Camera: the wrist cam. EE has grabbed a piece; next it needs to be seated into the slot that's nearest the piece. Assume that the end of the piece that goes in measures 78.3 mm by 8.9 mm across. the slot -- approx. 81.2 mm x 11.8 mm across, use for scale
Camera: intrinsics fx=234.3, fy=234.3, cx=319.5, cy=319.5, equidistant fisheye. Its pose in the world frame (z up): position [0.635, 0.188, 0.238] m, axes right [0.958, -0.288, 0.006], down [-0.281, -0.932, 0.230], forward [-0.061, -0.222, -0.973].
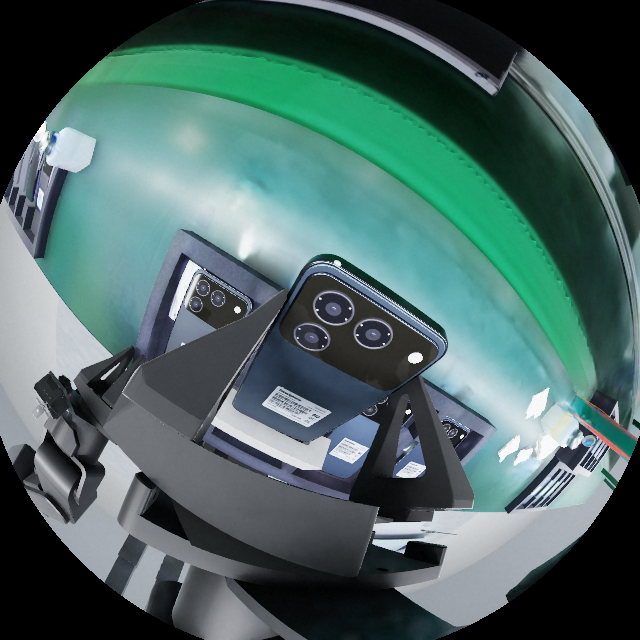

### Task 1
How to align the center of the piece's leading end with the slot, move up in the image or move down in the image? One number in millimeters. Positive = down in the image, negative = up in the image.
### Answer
-2.3

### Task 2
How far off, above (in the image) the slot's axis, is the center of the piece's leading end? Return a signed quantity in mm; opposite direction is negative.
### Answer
-2.3

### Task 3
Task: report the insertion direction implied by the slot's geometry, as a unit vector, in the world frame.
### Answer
[-0.63, -0.54, -0.56]

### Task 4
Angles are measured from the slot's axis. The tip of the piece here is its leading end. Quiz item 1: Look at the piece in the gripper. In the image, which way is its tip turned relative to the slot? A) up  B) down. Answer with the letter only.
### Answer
B

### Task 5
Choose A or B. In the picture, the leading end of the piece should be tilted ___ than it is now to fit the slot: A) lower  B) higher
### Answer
B

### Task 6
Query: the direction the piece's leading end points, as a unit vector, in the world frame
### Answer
[-0.66, -0.59, -0.46]

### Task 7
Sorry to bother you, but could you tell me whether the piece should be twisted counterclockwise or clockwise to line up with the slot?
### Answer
Clockwise

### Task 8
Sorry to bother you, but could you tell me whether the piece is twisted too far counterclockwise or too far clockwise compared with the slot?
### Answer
Counterclockwise
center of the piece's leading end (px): (271, 423)
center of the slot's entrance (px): (273, 422)
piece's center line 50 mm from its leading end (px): (291, 404)

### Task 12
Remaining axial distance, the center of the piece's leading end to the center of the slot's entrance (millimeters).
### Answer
Hard to tell from this far: probably 0 to 21 mm. A closer look would settle it.
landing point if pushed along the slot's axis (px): (270, 424)
